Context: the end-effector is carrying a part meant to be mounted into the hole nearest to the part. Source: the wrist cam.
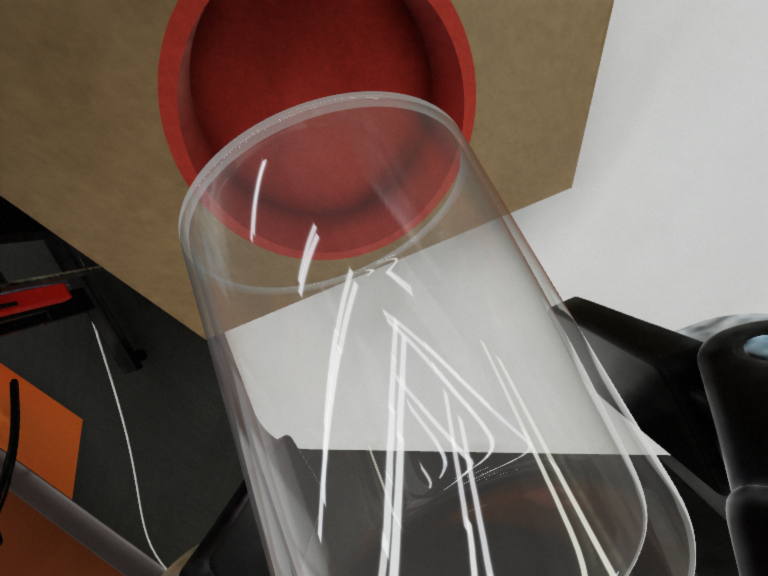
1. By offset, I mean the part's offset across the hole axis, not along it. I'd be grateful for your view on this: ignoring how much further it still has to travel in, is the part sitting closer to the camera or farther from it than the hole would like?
farther
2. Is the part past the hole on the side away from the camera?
Yes
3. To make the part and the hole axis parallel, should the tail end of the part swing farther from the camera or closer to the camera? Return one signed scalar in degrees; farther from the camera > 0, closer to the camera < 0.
-23
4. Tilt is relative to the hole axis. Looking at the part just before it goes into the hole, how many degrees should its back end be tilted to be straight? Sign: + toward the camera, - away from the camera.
+23°
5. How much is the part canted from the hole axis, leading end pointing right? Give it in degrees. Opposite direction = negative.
-2
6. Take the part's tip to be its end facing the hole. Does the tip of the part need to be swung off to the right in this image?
Yes.
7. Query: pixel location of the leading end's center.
(338, 220)
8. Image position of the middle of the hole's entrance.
(338, 145)
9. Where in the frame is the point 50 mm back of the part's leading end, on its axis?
(408, 382)
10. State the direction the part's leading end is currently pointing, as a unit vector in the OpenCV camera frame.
[-0.39, -0.87, 0.30]
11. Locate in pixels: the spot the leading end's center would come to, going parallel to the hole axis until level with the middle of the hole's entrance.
(328, 190)
